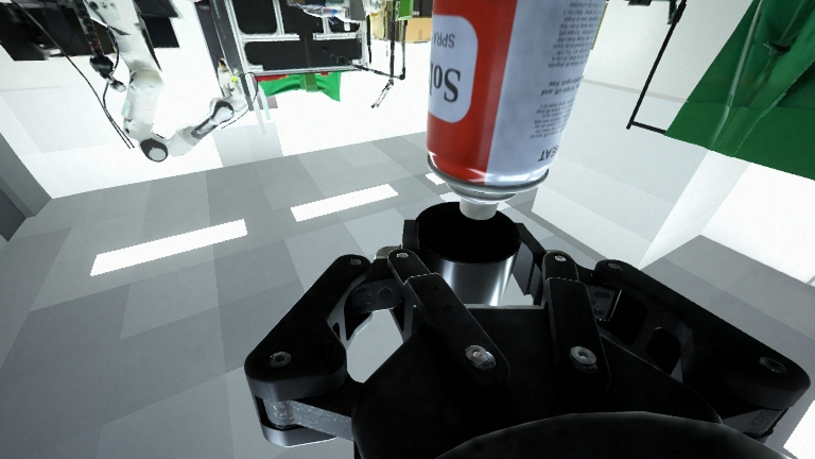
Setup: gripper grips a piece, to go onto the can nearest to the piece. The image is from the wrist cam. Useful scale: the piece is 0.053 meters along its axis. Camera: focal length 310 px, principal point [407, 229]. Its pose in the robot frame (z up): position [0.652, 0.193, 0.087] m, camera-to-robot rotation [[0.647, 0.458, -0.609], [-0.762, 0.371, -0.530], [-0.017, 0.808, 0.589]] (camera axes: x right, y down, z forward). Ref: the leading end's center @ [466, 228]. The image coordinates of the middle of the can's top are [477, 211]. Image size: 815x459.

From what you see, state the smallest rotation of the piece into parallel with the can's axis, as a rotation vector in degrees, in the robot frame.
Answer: [0, 0, 0]
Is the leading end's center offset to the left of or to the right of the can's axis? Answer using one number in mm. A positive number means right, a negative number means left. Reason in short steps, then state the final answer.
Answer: Leading end at [466, 228], can at [477, 211]
Gap along the axis ≈ 10.8 mm
Pushed straight on, it lands at [469, 210]
Its miss has a component of 8.0 px left
Scale that way ≈ 2.15 px/mm
Offset = 8.0 / 2.15 = 3.7 mm
So: -3.7
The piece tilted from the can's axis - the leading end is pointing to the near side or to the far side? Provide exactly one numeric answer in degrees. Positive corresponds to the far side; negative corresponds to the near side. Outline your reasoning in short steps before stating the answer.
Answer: Leading end at [466, 228]
30 mm back along its center line: [459, 272]
If it were straight, that would be at [459, 272]
The difference has a component of 0.1 px to the near side
At about 1.24 px/mm, that's 0.1 / 1.24 = 0.1 mm
Its rear end leans asin(0.1 / 30) = 0° that way
So: 0
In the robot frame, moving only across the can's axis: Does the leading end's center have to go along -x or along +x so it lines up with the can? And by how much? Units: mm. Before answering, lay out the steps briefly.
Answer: Move right ≈ 3.7 mm, along [0.82, -0.57, 0.00]
Move to the far side ≈ 0.3 mm, along [-0.57, -0.82, 0.00]
x: 3.7 × 0.82 + 0.3 × -0.57 = 2.9 mm
So: 2.9 mm +x
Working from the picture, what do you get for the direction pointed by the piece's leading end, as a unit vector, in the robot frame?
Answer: [0.00, 0.00, -1.00]
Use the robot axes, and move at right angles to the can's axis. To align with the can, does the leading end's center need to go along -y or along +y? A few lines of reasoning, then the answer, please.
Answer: Move right ≈ 3.7 mm, along [0.82, -0.57, 0.00]
Move to the far side ≈ 0.3 mm, along [-0.57, -0.82, 0.00]
y: 3.7 × -0.57 + 0.3 × -0.82 = -2.4 mm
So: -y
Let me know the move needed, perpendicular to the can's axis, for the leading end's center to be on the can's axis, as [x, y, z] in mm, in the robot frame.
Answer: [2.9, -2.4, 0.0]
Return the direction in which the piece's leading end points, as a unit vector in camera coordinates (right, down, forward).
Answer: [0.02, -0.81, -0.59]
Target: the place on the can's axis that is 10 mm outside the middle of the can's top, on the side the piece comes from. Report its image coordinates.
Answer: [474, 228]
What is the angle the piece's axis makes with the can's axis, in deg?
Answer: 0
